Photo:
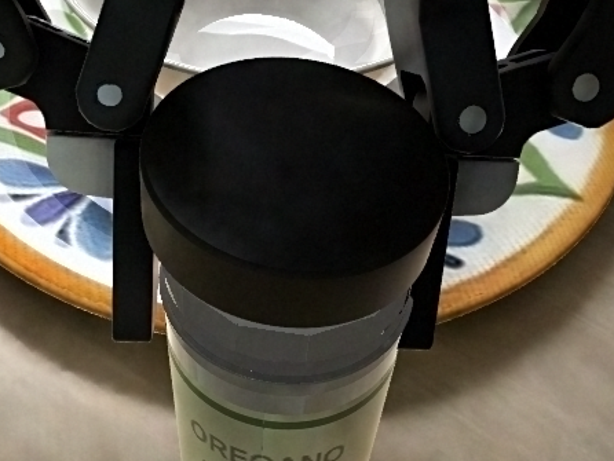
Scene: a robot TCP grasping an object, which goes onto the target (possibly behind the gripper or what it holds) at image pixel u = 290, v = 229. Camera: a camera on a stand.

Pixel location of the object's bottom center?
(288, 209)
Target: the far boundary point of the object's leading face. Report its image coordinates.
(297, 112)
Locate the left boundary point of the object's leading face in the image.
(143, 191)
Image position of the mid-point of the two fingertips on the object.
(268, 339)
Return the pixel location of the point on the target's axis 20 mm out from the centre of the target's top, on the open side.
(298, 144)
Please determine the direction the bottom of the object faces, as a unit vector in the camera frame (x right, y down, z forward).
[-0.10, 0.61, 0.79]
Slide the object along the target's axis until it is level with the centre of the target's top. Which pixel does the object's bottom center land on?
(287, 219)
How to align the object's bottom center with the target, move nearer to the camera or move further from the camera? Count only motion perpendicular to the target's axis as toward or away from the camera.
Nearer
